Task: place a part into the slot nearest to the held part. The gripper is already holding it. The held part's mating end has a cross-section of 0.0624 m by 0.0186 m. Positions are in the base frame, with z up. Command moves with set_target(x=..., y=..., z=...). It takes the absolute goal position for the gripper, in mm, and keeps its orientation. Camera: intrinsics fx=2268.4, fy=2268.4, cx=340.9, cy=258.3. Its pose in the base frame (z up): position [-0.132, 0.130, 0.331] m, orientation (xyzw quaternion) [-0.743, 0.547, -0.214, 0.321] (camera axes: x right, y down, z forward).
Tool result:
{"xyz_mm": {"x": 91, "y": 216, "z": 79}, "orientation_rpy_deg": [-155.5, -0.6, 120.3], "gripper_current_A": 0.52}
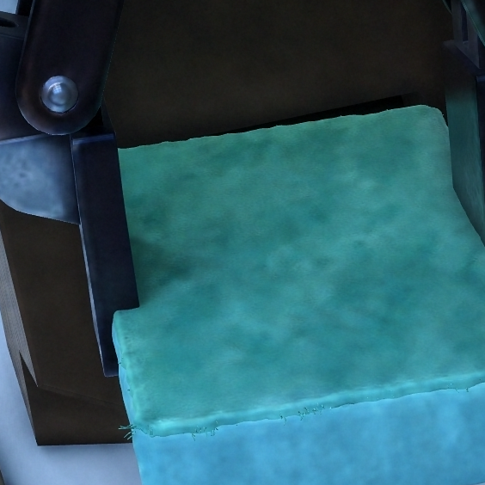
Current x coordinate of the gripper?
91
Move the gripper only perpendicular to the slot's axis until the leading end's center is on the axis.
set_target(x=90, y=214, z=76)
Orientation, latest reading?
[-155.5, -0.6, 120.3]
